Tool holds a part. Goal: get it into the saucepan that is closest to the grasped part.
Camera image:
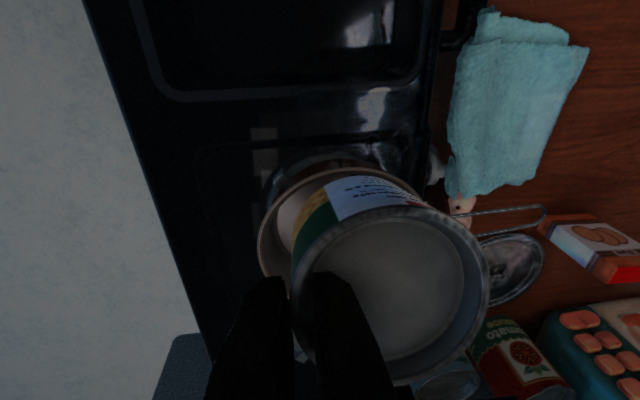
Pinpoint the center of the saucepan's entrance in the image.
(345, 248)

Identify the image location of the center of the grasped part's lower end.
(358, 239)

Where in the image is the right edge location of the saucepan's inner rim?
(425, 223)

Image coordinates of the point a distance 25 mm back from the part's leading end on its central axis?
(370, 262)

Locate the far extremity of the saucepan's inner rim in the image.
(363, 301)

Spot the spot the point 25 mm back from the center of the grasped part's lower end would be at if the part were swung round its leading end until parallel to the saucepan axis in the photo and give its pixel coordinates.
(370, 274)

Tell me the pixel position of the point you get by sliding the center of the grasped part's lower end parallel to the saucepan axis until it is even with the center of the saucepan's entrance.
(353, 226)

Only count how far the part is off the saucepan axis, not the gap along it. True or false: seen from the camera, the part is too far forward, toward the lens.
True

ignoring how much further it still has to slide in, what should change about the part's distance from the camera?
make it farther

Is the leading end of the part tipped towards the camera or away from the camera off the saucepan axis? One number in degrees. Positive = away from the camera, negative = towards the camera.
+14
